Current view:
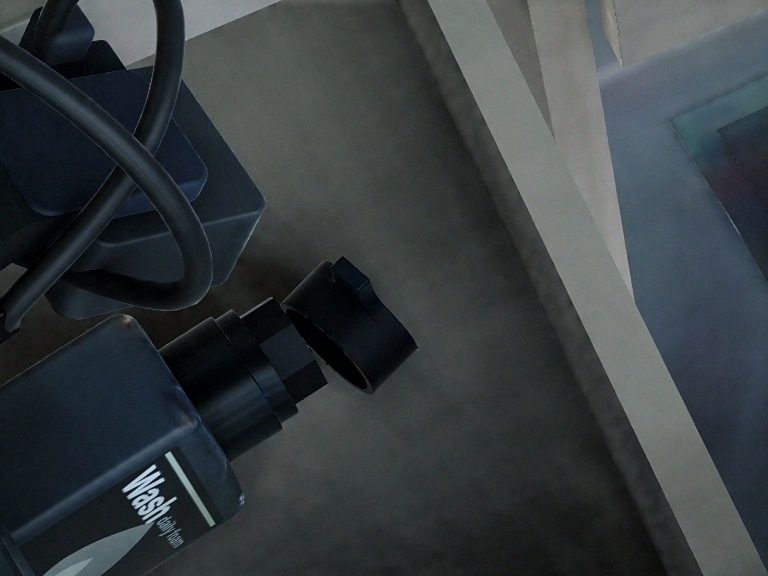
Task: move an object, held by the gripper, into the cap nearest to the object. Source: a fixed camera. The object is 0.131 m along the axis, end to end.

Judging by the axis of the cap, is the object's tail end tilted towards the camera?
No
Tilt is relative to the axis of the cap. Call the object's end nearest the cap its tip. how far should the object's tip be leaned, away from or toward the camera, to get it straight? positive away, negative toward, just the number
+5.8°
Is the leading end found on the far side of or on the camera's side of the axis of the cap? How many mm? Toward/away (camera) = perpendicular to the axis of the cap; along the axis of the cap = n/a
9.2 mm to the camera's side
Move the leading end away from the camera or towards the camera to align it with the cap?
Away
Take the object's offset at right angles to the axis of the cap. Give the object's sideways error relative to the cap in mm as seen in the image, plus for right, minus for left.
-6.1 mm
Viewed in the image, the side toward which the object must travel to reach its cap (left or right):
Right
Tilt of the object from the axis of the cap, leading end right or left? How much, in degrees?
12.6 degrees right
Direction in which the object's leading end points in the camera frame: [0.84, -0.54, 0.11]
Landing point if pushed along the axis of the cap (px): [312, 325]
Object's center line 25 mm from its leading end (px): [207, 398]
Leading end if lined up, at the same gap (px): [312, 363]
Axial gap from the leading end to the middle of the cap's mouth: 4.7 mm
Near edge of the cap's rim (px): [333, 342]
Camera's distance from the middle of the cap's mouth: 61.1 cm
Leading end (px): [298, 339]
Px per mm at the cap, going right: 4.3
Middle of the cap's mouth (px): [326, 349]
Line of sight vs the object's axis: 86.0 degrees
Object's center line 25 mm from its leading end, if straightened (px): [223, 416]
